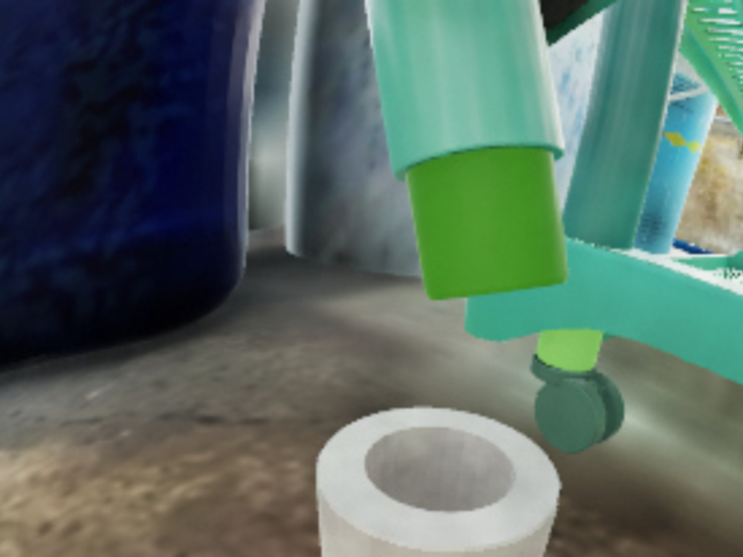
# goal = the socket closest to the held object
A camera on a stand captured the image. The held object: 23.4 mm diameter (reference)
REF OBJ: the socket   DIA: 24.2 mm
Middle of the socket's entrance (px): (440, 464)
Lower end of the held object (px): (497, 289)
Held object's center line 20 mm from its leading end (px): (477, 151)
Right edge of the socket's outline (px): (515, 474)
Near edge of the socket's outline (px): (432, 511)
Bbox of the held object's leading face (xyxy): [427, 281, 569, 300]
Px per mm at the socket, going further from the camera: 3.5
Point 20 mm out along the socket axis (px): (455, 345)
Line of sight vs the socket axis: 57°
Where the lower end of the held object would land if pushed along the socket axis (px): (470, 458)
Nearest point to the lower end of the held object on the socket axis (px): (463, 289)
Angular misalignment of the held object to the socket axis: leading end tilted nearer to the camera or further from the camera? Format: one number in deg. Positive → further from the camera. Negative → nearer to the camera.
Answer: -11
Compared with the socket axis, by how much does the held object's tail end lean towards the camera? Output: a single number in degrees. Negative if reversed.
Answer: -11
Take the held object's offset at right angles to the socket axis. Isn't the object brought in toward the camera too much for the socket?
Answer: No
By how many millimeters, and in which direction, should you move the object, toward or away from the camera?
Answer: 3 mm toward the camera
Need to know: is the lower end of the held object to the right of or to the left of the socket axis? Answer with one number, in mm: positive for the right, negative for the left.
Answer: +5
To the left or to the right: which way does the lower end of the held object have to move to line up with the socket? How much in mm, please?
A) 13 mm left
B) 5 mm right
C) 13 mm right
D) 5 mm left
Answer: D
